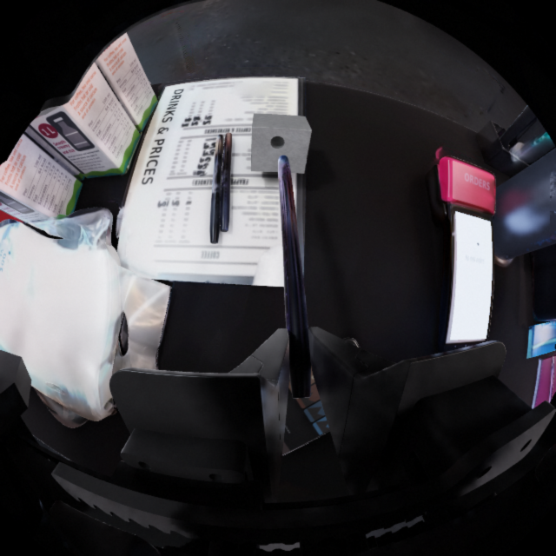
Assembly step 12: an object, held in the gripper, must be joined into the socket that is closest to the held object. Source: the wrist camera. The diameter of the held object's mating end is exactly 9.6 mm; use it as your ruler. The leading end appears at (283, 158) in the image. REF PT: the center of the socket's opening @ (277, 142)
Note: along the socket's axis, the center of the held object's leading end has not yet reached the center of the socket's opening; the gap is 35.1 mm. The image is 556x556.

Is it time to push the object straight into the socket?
No. Tilt the object's rear end 4.7 degrees toward the camera, pivoting on its leading end. Move the object 3.0 mm left. Then slide it straight in.
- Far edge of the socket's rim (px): (278, 148)
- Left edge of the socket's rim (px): (270, 143)
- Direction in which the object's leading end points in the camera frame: [-0.04, -0.87, 0.49]
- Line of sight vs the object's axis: 32.8 degrees
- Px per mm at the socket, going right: 1.1
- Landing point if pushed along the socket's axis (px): (280, 141)
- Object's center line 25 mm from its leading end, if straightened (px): (285, 174)
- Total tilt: 4.9 degrees
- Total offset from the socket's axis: 3.0 mm
